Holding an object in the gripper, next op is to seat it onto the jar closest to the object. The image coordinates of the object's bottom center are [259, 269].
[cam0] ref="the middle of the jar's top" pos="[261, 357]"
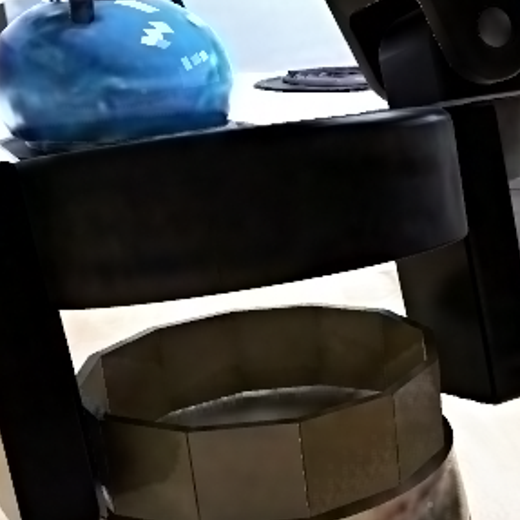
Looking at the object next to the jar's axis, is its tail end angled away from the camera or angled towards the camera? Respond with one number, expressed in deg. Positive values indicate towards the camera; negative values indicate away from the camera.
-8.4
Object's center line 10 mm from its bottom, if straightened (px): [249, 182]
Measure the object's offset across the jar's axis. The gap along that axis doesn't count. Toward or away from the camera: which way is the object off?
Toward the camera
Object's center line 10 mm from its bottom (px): [242, 181]
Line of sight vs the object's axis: 83.4 deg
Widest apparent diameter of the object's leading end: 445 px
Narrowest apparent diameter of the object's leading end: 51 px
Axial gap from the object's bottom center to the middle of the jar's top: 11.4 mm
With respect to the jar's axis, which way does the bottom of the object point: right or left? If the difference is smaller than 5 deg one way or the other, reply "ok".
ok
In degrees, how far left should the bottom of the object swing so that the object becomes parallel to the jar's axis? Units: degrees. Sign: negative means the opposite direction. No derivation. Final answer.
3.9
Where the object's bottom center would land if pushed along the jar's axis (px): [270, 362]
